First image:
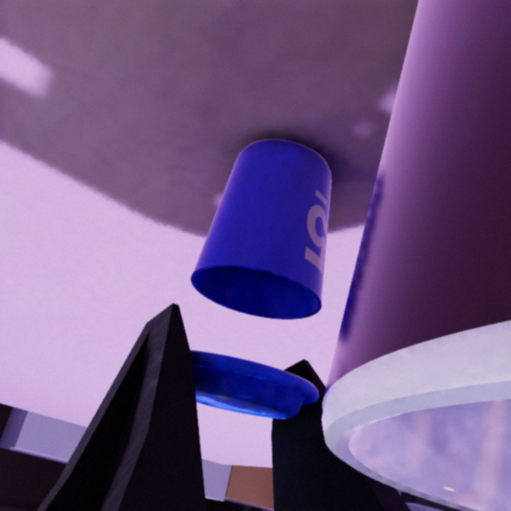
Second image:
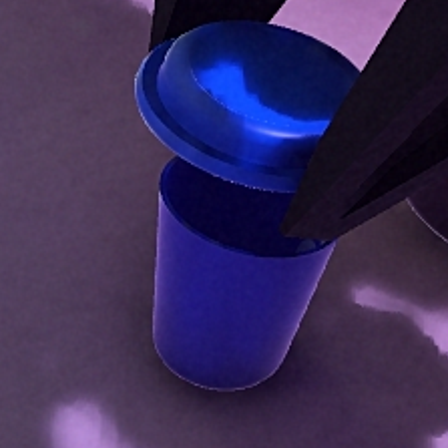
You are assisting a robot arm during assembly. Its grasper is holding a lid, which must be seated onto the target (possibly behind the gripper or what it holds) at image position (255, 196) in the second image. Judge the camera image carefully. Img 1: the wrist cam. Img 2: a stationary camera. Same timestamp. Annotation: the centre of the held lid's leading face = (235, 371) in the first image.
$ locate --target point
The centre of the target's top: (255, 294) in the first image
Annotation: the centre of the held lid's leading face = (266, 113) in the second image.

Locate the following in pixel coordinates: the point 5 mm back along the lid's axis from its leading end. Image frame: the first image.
(230, 394)

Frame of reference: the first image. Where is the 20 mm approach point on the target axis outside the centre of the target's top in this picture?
(236, 378)

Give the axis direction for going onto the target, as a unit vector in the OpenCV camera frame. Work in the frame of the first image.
[0.21, -0.89, 0.41]

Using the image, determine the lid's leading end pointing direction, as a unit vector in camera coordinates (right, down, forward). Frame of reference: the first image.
[0.21, -0.92, 0.35]

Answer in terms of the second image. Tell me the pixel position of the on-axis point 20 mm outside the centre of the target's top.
(281, 93)

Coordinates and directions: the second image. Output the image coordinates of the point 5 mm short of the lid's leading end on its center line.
(273, 86)

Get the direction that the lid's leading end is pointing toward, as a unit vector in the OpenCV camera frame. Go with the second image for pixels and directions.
[-0.31, 0.69, 0.65]

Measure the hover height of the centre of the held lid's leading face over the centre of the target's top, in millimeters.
17.8 mm

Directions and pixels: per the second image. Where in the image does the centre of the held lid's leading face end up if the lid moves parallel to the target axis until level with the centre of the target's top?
(244, 205)

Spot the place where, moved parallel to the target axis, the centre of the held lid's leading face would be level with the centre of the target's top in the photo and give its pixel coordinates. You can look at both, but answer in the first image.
(252, 299)

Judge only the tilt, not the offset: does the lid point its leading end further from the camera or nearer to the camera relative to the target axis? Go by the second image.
Further

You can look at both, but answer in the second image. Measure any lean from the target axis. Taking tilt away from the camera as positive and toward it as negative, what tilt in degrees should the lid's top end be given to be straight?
+4°

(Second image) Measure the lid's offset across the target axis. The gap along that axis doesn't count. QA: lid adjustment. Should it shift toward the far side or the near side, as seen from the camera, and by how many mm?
Far side, 3.2 mm

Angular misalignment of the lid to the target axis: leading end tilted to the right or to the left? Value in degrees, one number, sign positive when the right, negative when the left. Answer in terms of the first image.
0

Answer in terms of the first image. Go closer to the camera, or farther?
Closer.

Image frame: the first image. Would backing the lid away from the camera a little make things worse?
Yes
